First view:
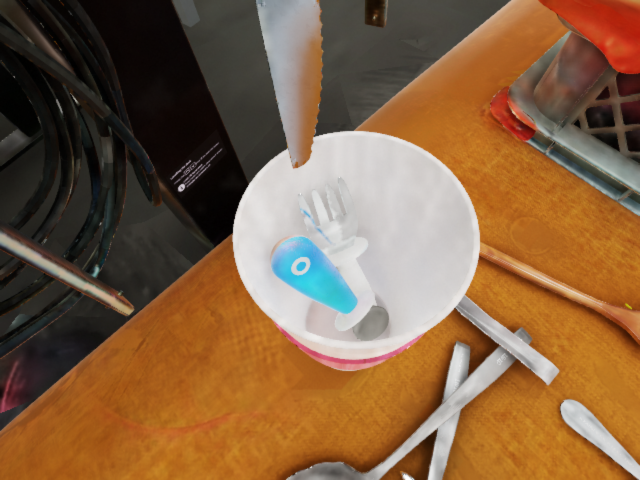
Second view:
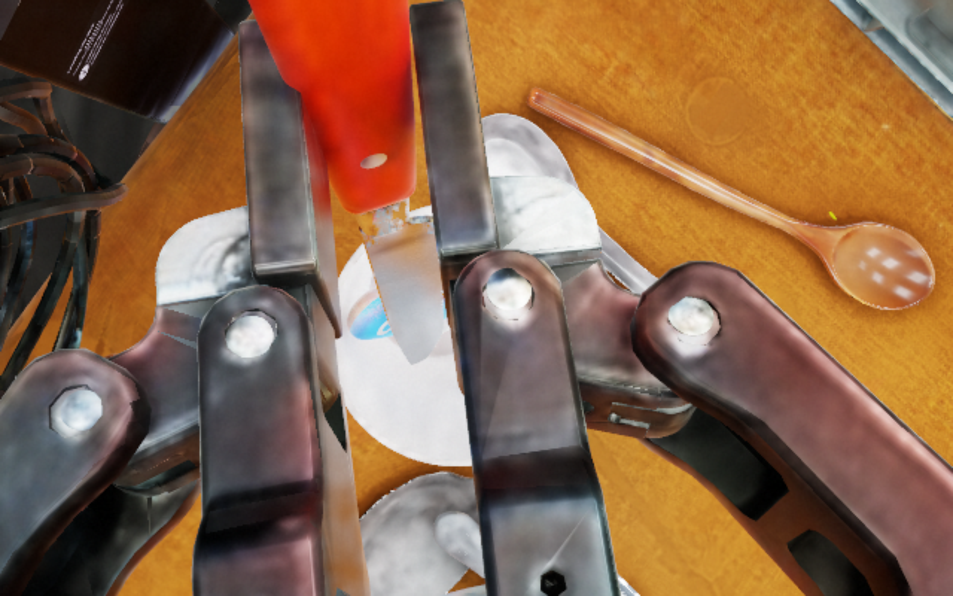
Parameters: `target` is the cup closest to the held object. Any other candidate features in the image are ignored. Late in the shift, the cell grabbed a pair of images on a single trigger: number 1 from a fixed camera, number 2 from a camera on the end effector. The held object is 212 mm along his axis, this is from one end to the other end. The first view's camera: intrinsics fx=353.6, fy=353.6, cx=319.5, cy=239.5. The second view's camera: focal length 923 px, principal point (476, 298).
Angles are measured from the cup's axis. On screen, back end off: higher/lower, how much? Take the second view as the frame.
Higher, 23°

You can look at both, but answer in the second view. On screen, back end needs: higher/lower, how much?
Lower, 23°

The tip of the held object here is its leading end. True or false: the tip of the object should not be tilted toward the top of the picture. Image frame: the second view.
False

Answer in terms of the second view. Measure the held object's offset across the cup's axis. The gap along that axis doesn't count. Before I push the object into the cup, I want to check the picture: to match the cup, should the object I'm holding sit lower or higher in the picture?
higher

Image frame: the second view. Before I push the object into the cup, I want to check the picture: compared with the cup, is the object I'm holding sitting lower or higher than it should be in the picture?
lower

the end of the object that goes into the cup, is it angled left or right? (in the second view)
right

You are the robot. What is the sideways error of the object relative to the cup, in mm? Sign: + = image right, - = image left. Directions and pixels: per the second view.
-15 mm

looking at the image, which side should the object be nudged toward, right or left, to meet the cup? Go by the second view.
right

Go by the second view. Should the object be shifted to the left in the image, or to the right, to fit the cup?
It should be shifted to the right.
